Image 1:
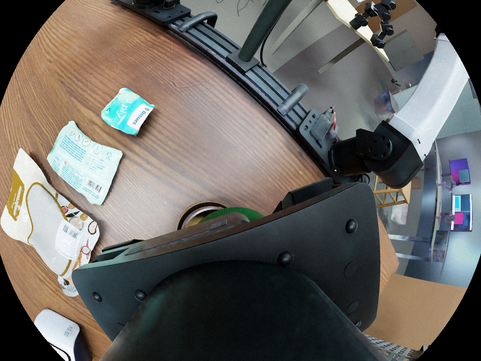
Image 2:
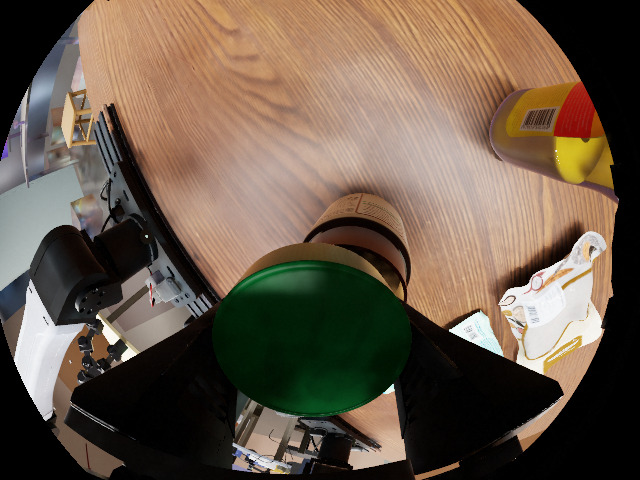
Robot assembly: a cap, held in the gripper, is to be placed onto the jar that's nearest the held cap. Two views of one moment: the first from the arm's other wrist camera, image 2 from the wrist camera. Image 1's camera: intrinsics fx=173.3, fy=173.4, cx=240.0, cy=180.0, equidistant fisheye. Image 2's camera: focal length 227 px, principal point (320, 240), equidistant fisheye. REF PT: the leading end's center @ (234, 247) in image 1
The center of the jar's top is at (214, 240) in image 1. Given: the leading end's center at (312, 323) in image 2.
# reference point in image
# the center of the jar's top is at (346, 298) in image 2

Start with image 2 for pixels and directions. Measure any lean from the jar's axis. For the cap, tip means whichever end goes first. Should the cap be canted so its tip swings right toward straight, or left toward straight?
Right
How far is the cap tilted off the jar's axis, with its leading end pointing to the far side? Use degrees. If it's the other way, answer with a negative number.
19
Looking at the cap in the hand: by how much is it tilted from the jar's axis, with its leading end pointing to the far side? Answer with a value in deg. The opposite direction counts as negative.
19
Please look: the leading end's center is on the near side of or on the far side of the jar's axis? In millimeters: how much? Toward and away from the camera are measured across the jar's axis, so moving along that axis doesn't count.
near side, 1.3 mm
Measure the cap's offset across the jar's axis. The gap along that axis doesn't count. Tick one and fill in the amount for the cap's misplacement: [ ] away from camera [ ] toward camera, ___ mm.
Toward camera, 1.3 mm
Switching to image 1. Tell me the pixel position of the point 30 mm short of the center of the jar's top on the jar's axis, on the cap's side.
(222, 250)
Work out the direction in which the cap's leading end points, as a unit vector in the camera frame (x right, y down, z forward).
[-0.15, -0.25, 0.96]
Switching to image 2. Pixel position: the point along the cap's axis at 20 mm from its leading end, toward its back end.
(311, 354)
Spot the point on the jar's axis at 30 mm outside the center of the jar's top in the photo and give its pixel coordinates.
(332, 346)
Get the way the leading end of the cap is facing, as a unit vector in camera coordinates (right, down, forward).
[-0.02, -0.18, 0.98]
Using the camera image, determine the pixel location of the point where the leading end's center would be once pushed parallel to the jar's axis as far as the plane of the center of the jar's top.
(325, 290)
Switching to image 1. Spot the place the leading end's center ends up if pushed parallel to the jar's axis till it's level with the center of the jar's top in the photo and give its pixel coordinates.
(226, 240)
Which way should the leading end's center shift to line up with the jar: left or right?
left
